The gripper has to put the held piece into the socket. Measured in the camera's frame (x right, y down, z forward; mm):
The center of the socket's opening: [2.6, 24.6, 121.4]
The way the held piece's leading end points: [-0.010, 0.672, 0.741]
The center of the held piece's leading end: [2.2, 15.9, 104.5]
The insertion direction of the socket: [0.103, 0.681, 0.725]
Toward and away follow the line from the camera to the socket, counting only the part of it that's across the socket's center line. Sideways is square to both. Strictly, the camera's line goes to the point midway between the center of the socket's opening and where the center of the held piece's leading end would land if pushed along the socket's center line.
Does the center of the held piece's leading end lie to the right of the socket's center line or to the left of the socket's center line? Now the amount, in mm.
Right, 0.9 mm
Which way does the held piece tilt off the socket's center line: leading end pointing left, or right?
Left
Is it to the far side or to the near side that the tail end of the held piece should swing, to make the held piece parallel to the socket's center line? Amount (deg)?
Far side, 2°
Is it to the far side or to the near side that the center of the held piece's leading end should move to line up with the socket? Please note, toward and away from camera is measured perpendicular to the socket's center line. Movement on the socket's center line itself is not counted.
Far side
